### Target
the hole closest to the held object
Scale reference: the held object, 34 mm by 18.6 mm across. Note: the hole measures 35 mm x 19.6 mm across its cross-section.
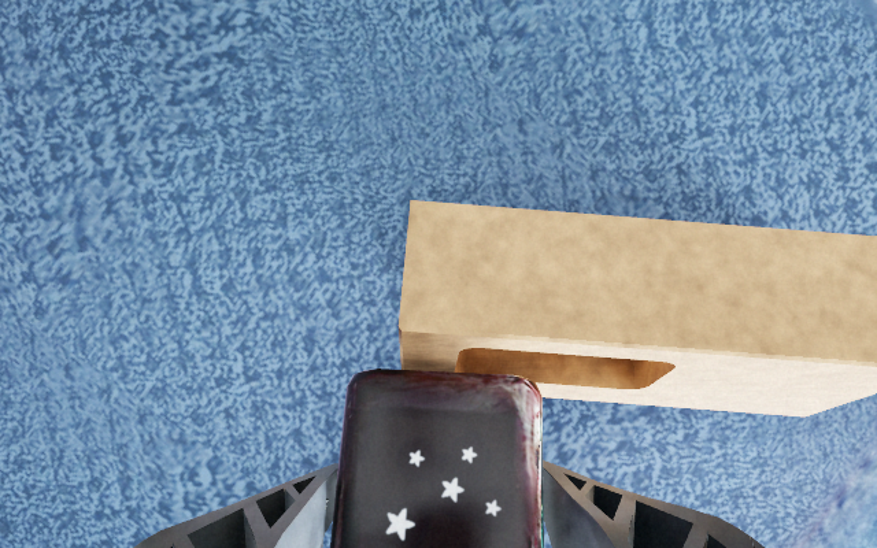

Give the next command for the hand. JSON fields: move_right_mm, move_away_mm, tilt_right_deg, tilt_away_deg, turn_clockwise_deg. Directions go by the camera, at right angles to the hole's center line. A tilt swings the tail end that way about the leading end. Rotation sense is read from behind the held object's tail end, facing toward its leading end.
{"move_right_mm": 20.1, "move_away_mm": -7.8, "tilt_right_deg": -1, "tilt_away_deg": -1, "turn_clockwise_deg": 2}
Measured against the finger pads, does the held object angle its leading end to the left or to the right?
right
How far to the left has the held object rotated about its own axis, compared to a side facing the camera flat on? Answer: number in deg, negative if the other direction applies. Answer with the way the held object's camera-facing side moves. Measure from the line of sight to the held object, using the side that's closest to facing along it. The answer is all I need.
0
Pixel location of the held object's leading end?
(444, 383)
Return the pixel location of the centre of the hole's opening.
(558, 370)
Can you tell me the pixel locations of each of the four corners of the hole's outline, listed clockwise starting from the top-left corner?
(460, 346), (683, 363), (641, 390), (453, 376)
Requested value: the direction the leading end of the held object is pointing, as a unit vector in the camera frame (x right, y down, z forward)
[0.05, -0.92, 0.38]
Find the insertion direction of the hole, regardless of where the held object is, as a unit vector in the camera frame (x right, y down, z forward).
[0.07, -0.92, 0.39]
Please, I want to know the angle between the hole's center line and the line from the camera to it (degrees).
75
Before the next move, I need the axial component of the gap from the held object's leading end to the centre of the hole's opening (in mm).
1.3
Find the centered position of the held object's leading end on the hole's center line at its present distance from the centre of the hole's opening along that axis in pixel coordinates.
(558, 377)
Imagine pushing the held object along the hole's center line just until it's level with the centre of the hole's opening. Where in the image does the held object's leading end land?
(444, 376)
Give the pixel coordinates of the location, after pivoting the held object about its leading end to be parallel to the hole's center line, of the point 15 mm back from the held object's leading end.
(439, 467)
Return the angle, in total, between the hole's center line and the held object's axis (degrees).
1
